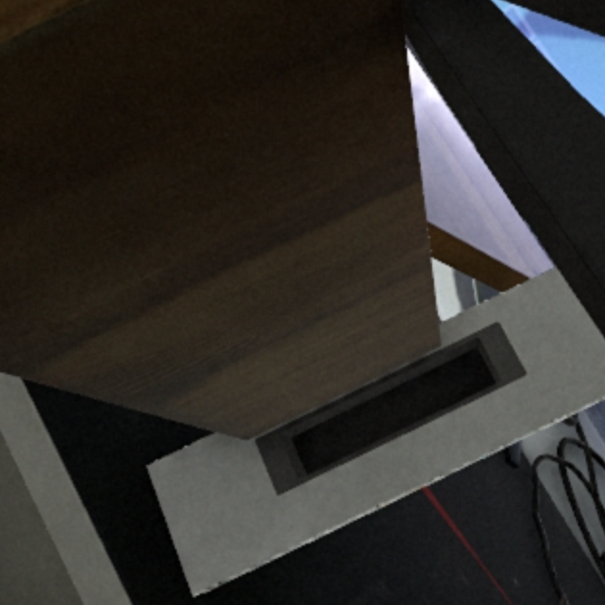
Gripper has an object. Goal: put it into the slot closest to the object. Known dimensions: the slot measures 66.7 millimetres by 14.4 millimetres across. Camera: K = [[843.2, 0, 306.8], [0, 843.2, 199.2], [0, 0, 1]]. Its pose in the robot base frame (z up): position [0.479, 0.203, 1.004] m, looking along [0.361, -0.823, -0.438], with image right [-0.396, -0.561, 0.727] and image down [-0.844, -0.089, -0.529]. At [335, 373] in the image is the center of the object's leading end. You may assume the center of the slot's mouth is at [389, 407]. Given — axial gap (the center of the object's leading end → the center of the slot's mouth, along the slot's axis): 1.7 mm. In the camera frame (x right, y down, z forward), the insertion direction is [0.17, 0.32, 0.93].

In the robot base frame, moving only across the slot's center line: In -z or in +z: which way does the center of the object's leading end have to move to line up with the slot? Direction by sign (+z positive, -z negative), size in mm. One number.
9
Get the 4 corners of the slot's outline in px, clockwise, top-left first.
[278, 433], [478, 336], [502, 380], [298, 479]
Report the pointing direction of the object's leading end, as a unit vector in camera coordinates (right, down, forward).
[0.17, 0.33, 0.93]
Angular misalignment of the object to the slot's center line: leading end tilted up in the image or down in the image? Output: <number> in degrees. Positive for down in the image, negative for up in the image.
1
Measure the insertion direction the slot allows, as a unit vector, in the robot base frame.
[0.00, -0.89, -0.46]
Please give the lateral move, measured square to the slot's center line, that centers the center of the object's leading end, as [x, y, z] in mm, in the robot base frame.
[-15.5, -4.8, 9.3]
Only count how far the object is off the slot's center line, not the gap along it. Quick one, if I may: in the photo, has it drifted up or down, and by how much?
Up, 10 mm
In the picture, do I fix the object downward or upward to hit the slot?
Fix it downward in the picture.
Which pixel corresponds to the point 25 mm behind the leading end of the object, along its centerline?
[322, 361]
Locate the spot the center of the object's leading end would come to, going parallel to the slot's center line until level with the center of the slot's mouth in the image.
[335, 374]
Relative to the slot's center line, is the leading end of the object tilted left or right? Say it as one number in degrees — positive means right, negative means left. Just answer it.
0
